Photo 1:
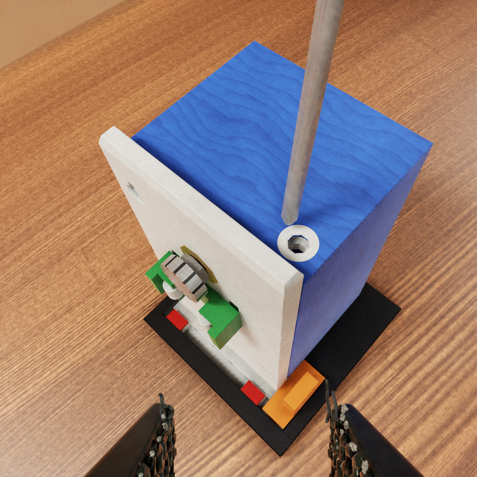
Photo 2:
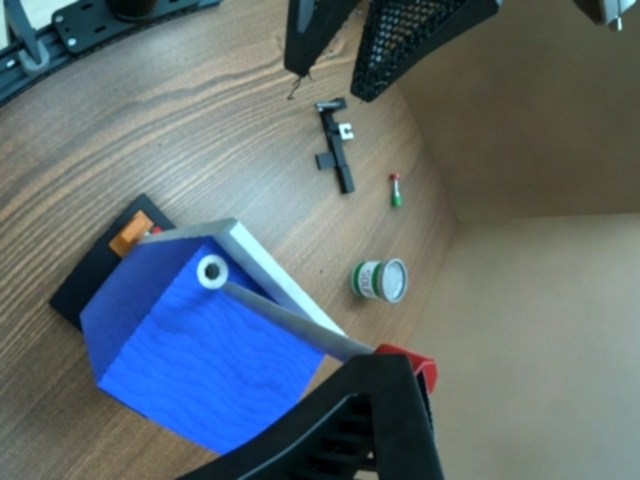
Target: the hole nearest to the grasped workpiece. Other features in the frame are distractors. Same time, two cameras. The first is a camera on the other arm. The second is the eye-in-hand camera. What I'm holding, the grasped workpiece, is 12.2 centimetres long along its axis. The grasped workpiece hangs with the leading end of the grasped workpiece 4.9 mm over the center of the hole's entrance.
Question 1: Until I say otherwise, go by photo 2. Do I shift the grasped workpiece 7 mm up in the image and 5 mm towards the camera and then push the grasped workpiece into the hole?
Not yet. Tilt the grasped workpiece's tail end 8° up in the image and 4° away from the camera, pivoting on its leading end. Then make that move, and guide it straight in.

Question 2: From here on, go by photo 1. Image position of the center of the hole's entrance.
[298, 243]

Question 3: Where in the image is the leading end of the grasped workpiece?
[288, 222]

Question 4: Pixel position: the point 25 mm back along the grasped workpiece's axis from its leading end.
[295, 183]

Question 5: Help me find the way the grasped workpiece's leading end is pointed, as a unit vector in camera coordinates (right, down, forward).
[-0.03, 0.58, 0.82]

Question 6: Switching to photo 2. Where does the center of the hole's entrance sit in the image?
[212, 271]

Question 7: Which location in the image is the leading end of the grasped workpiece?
[224, 286]

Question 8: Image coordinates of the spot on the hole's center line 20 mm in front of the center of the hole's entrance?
[230, 273]

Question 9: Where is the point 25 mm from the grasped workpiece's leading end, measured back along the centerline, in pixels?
[244, 297]

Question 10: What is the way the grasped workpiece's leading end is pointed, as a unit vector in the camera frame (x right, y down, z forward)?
[-0.62, -0.09, 0.78]

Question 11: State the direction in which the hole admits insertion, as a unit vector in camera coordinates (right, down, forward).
[-0.68, 0.04, 0.73]

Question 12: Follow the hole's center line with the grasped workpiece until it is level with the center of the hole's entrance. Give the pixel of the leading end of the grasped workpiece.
[220, 285]

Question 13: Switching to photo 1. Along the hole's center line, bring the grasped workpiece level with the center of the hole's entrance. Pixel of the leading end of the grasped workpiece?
[287, 228]

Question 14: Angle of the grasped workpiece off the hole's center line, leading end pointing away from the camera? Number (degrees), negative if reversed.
-8

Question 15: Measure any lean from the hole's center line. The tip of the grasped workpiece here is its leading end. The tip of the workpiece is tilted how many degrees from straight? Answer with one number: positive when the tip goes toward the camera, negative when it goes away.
+8°

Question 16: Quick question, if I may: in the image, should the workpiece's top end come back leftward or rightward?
It should come back 4° leftward.
